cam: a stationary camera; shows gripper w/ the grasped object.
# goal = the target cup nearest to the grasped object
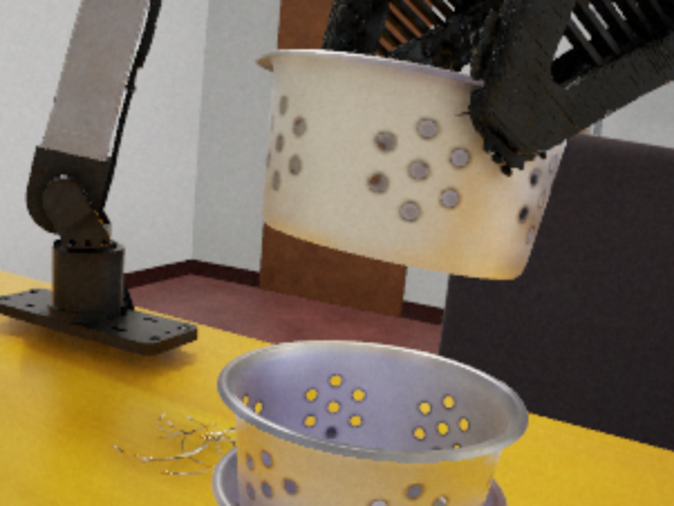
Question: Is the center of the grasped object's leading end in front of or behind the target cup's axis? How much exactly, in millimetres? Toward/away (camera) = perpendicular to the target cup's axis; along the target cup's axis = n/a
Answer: In front, 1.0 mm
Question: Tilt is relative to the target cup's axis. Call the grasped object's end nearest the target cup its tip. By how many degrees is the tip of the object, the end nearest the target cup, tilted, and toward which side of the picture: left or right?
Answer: 6° to the left
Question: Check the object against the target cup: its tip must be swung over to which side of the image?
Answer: Right
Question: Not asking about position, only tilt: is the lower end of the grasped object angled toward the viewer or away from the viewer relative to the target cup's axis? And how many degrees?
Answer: Toward, 3°
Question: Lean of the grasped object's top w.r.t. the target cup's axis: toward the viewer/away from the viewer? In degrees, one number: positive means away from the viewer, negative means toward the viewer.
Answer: 3
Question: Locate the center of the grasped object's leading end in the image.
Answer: (391, 247)
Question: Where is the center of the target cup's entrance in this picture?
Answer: (375, 388)
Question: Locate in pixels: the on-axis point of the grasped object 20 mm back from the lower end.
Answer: (409, 160)
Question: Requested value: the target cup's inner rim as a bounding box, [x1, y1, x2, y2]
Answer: [232, 345, 516, 448]
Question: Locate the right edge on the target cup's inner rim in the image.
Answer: (515, 404)
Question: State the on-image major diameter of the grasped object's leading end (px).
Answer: 265 px
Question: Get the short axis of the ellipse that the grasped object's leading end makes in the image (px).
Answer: 27 px
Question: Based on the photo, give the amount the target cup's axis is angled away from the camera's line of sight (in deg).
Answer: 70°
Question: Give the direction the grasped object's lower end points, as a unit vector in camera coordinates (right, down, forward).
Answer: [-0.19, 0.95, 0.25]
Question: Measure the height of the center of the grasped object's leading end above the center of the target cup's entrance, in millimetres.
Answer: 33.9 mm
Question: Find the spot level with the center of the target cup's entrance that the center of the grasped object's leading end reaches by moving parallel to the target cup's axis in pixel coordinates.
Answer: (375, 389)
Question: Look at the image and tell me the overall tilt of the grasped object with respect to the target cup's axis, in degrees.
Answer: 7°
